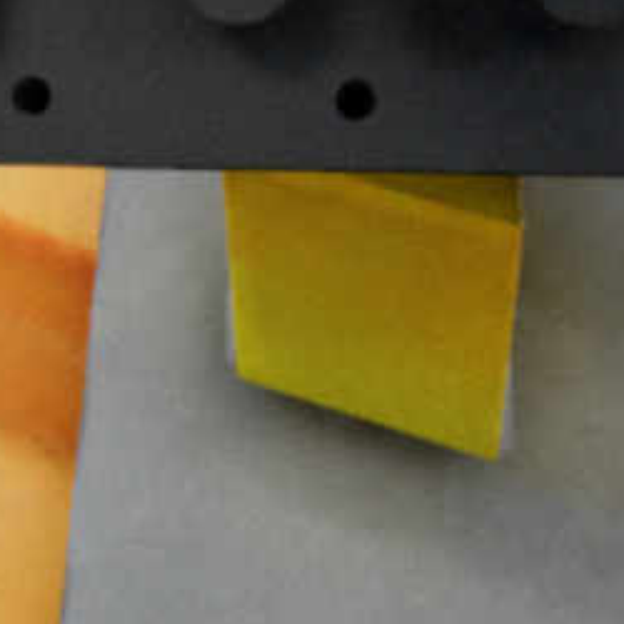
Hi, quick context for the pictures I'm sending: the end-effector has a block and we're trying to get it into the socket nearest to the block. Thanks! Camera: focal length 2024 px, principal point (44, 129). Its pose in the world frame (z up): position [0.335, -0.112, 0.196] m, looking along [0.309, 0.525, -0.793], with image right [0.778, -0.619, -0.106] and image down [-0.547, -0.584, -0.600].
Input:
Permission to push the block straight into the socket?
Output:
Not yet. Swing the block's back end 3 degrees to the near side, pivoting on its bottom. Move the block 5 mm to the far side. Then slide it straight in.

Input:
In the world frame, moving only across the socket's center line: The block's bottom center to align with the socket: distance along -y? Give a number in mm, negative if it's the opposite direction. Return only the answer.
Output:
-4

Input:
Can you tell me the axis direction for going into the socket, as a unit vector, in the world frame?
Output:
[0.00, 0.00, -1.00]

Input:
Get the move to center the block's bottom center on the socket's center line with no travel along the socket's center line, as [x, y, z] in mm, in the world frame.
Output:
[3.8, 3.6, 0.0]

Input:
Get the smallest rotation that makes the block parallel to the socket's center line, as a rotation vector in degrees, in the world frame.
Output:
[3, -2, 0]
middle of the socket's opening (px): (367, 243)
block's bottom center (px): (365, 270)
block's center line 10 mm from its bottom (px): (366, 215)
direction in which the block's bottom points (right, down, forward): [0.11, 0.64, 0.76]
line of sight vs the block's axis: 36 degrees
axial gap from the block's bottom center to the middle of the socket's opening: 3 mm
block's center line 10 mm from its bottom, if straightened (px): (367, 219)
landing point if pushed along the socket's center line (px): (365, 282)
